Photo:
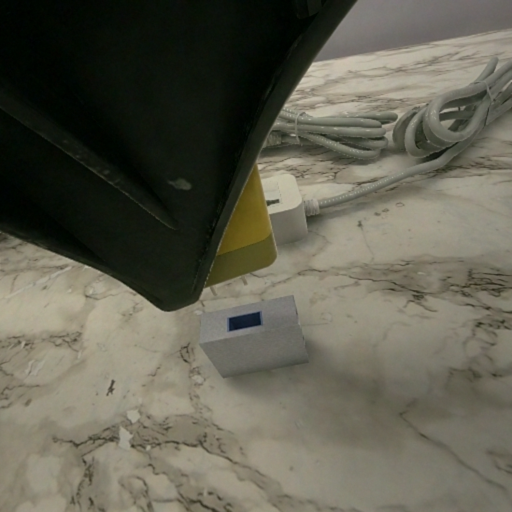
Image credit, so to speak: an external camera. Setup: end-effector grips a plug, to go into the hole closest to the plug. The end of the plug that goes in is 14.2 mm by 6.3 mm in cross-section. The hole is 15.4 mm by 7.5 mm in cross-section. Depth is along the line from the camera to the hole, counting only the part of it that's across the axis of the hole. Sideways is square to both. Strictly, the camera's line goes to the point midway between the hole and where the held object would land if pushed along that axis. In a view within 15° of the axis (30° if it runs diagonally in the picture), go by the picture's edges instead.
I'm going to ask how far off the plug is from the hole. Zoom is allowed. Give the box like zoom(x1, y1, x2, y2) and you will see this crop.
zoom(170, 220, 300, 350)
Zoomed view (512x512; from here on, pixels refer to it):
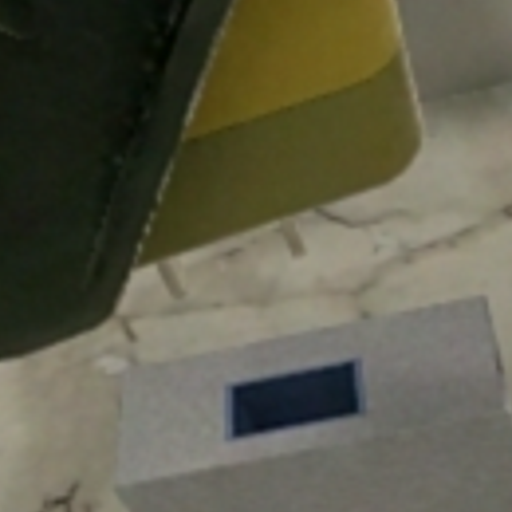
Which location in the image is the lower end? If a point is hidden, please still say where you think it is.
(238, 265)
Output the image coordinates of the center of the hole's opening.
(293, 399)
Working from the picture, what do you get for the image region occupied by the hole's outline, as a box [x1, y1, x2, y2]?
[231, 360, 359, 438]
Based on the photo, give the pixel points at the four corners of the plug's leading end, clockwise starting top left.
(169, 269), (298, 225), (309, 261), (176, 307)
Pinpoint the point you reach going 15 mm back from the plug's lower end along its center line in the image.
(196, 166)
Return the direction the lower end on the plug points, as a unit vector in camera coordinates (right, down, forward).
[0.21, 0.70, 0.69]
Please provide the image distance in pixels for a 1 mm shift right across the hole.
8.5
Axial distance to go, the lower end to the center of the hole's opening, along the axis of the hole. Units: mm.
26.7 mm
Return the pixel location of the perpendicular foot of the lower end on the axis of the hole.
(227, 256)
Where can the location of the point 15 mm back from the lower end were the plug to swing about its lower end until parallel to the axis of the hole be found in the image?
(192, 165)
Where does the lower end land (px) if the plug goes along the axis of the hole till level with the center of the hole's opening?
(304, 408)
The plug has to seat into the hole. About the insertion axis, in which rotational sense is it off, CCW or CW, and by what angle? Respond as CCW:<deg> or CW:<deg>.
CCW:10
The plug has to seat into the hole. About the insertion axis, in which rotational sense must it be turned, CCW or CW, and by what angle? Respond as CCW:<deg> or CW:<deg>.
CW:10
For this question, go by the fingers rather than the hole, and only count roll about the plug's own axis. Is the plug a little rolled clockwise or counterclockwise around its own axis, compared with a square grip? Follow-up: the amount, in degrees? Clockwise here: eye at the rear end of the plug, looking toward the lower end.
counterclockwise, 9°
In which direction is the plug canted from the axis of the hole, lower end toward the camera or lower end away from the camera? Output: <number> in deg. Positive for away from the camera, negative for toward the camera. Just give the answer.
1
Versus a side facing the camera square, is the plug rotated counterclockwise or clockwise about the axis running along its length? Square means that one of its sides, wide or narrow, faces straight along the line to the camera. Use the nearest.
clockwise
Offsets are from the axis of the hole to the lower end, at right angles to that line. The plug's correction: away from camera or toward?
Away from the camera.
